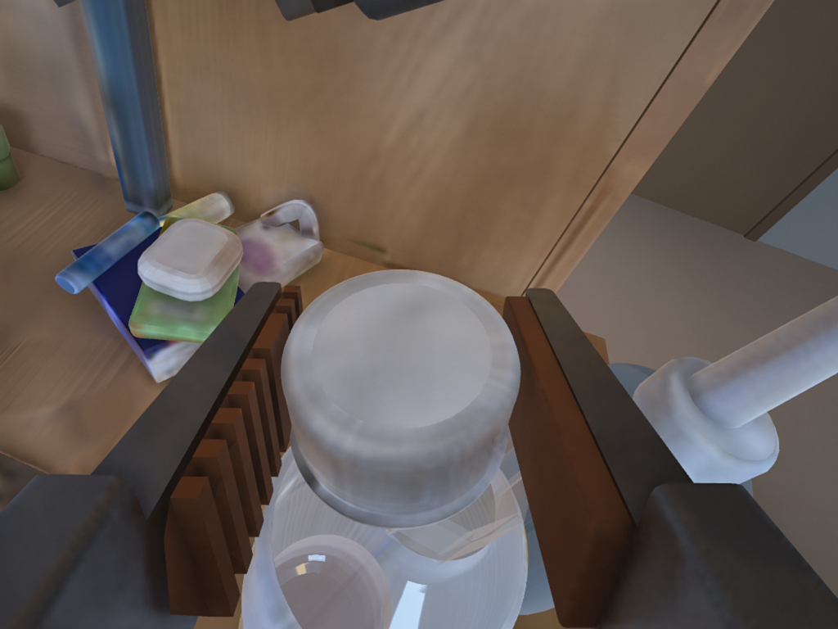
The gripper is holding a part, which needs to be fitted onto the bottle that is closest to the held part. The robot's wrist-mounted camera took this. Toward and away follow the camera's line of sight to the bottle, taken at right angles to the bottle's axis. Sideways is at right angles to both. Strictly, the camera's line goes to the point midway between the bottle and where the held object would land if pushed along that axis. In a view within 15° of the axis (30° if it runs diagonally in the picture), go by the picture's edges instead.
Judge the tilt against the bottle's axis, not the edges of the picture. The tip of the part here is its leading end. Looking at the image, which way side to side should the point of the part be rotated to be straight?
Left

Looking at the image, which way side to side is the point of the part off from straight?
Right
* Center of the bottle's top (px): (465, 457)
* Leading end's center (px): (399, 418)
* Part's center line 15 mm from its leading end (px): (402, 356)
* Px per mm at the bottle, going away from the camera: 5.6
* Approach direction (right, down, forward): [-0.29, 0.62, 0.73]
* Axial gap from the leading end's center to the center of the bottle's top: 6.1 mm
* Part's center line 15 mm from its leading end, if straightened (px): (433, 360)
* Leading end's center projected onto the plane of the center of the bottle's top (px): (389, 436)
